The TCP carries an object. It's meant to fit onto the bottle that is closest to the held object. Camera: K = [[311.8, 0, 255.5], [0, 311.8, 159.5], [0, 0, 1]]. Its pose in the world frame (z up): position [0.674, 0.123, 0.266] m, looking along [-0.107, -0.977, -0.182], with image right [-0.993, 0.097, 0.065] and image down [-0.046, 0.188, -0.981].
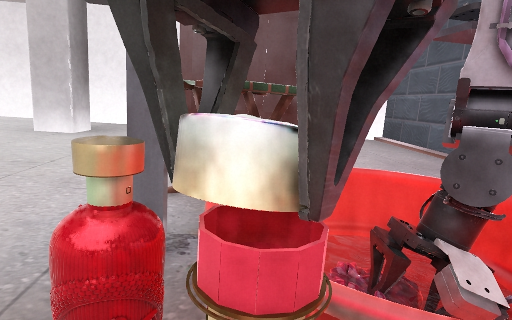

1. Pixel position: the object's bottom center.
(244, 195)
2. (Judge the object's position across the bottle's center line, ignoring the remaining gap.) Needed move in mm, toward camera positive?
4.5 mm
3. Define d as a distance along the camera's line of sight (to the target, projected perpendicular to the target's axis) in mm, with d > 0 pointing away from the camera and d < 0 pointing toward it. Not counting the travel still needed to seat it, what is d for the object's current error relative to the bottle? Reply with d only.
4.5
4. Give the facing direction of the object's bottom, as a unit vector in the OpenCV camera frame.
[-0.15, 0.99, 0.04]
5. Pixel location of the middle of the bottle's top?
(263, 220)
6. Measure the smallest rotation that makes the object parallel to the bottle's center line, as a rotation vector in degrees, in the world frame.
[-7, 6, 0]
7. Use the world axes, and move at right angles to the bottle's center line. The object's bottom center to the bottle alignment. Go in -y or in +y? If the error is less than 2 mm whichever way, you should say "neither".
+y
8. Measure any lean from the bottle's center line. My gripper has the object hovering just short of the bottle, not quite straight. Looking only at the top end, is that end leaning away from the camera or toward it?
Away from the camera.
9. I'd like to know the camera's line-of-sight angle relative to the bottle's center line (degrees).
68.6°
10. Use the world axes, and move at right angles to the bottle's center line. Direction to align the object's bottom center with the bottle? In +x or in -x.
-x
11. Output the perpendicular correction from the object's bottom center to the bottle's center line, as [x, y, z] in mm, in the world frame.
[-5.9, 5.2, 0.0]
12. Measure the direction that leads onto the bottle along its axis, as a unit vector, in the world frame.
[0.00, 0.00, -1.00]
